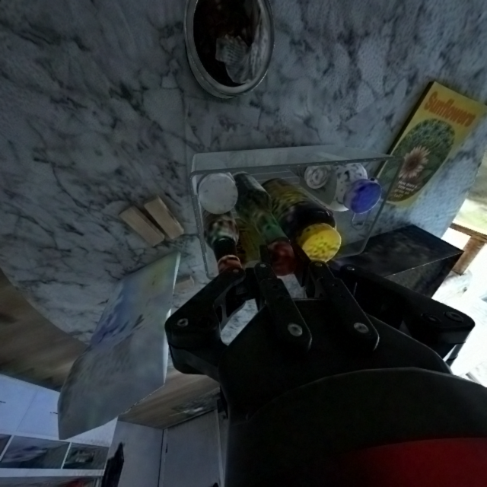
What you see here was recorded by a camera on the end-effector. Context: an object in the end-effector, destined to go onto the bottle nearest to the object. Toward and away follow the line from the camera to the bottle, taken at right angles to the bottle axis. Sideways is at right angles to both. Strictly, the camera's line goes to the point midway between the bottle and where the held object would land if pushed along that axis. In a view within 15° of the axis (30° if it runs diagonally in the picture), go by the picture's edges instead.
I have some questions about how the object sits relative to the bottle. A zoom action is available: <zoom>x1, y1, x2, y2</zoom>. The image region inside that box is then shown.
<zoom>210, 190, 310, 290</zoom>
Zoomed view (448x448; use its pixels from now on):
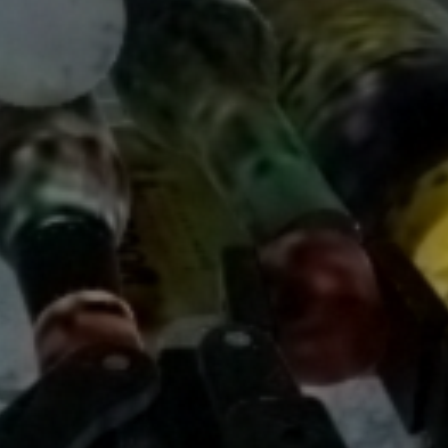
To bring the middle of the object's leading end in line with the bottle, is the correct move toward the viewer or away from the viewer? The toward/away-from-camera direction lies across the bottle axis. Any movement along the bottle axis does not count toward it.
away
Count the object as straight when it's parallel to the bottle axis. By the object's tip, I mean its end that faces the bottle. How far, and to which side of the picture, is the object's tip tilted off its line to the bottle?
12° to the right
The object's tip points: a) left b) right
b
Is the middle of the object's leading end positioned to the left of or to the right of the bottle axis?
left
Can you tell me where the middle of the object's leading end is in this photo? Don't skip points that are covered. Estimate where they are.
(307, 277)
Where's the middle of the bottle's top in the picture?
(314, 251)
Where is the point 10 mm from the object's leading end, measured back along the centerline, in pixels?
(316, 312)
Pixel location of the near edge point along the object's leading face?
(281, 235)
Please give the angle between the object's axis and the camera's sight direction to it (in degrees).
42°
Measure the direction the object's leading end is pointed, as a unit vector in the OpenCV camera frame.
[-0.01, -0.62, 0.78]
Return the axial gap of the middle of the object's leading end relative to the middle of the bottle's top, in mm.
9 mm
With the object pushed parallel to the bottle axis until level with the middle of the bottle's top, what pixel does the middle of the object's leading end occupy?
(291, 251)
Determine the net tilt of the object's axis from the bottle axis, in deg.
12°
